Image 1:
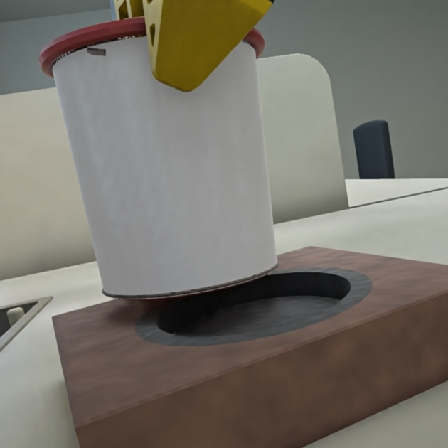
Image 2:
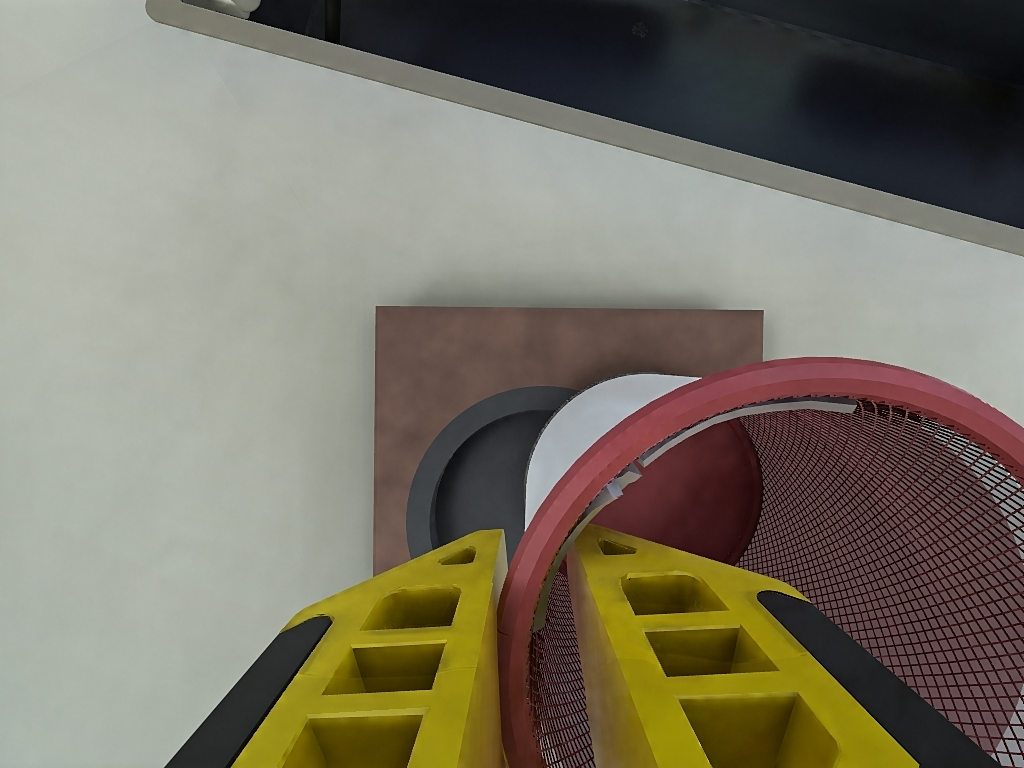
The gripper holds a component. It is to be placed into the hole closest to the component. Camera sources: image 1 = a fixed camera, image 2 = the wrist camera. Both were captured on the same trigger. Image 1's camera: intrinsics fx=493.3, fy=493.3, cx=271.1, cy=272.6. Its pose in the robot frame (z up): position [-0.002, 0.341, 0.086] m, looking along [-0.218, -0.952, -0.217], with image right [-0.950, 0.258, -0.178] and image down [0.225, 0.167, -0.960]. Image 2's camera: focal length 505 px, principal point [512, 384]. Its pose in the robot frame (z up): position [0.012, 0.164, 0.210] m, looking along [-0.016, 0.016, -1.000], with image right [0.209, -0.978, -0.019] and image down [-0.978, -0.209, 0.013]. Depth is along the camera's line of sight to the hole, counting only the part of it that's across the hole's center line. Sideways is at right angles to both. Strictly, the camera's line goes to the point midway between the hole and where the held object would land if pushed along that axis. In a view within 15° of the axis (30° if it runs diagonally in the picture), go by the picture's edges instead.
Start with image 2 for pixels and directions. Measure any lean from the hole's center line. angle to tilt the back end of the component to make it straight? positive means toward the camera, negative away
+3°
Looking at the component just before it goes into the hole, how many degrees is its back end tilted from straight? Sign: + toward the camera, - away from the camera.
-3°
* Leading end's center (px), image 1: [193, 278]
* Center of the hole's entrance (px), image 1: [253, 299]
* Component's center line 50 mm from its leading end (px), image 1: [174, 168]
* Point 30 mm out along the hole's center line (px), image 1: [239, 228]
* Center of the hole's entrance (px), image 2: [543, 523]
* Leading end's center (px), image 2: [643, 490]
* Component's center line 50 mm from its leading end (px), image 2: [695, 549]
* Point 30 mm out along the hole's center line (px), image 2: [547, 553]
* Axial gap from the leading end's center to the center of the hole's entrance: 8.4 mm
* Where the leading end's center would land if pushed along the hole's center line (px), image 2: [637, 485]
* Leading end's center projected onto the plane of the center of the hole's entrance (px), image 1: [197, 295]
